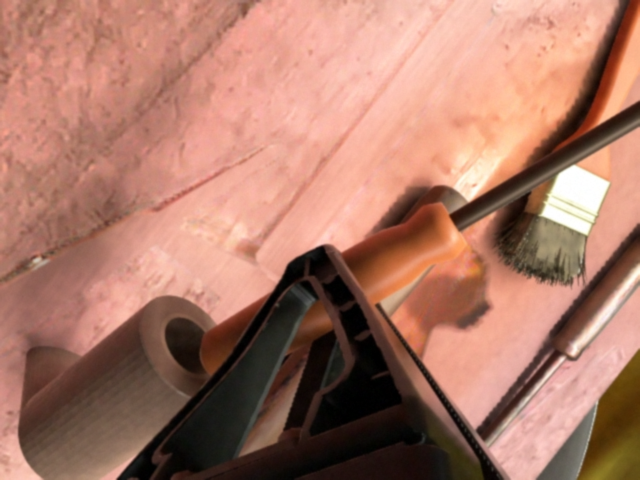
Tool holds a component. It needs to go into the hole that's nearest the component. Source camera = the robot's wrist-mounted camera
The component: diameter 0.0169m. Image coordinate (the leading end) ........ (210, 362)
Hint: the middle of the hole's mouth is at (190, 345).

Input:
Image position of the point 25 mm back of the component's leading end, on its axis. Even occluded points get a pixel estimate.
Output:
(281, 321)
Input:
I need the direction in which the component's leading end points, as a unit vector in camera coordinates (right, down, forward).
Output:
[-0.82, 0.50, 0.27]
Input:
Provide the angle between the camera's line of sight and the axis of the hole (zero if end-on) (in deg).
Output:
53.1 degrees
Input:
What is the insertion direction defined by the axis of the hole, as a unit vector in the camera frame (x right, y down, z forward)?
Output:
[-0.75, 0.57, 0.33]
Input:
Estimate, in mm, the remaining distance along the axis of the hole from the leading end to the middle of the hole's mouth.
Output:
2.5 mm
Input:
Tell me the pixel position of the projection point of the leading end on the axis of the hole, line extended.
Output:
(196, 340)
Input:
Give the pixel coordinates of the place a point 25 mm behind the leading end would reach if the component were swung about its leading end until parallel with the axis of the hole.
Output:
(275, 316)
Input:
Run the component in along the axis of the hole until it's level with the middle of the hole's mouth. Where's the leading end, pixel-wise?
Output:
(204, 366)
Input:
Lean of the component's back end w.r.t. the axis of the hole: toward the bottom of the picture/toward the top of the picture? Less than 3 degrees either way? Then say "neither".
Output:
down
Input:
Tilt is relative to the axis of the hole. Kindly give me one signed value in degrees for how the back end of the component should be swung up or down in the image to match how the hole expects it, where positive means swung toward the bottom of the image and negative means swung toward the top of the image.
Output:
-5.0°
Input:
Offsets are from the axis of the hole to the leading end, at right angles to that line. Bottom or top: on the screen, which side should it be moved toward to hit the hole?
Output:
top
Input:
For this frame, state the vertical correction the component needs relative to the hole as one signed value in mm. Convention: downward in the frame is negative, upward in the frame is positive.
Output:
+7.2 mm
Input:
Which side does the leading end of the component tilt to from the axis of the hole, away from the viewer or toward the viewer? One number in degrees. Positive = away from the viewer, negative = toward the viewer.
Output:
-4.2
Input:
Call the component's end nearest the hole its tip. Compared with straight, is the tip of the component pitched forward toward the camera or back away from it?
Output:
The tip is pitched forward toward the camera.
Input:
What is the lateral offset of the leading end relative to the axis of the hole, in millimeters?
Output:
7.2 mm
